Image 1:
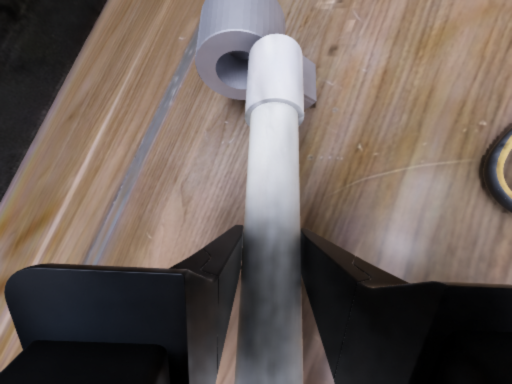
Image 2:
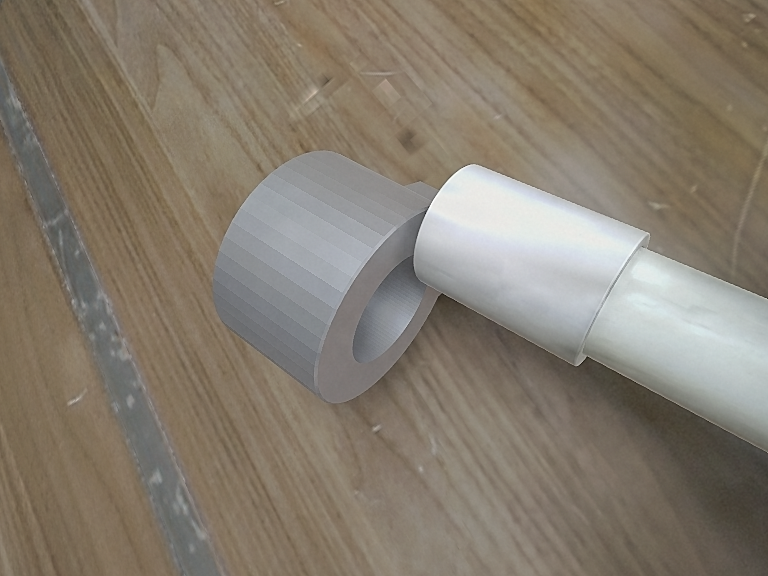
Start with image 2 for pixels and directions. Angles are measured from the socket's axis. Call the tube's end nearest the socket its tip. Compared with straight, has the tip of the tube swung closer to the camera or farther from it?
farther
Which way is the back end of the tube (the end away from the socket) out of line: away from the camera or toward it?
Toward it
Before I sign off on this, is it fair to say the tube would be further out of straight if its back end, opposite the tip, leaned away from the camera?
No
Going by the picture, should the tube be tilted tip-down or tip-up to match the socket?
tip-up
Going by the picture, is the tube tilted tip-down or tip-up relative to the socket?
tip-down
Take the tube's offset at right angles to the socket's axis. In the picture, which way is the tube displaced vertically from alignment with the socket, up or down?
Up
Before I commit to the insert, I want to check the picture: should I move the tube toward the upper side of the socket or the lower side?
Move it toward the lower side in the picture.
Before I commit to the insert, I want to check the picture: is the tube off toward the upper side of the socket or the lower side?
It's off toward the upper side in the picture.
